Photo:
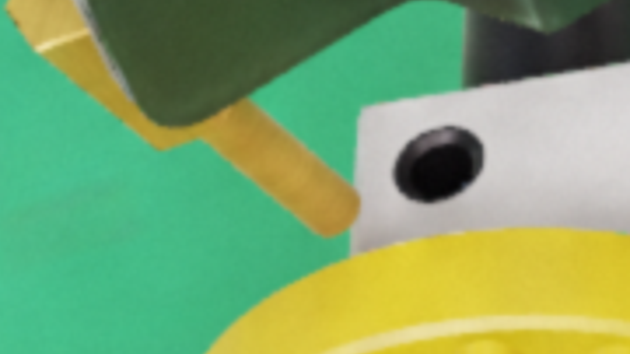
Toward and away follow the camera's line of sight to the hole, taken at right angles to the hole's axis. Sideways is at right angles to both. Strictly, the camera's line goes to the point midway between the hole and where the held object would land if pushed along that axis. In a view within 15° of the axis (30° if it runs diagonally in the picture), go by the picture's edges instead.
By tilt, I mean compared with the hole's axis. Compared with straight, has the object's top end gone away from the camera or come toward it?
Toward

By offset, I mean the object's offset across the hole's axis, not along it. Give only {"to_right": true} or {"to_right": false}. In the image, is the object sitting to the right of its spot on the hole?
{"to_right": false}

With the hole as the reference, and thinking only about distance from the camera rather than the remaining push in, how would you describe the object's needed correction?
Further from the camera

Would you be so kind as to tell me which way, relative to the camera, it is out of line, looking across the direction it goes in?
Toward the camera

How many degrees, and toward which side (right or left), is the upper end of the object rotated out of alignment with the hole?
14.8° to the left

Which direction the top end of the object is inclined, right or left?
It is inclined to the left.
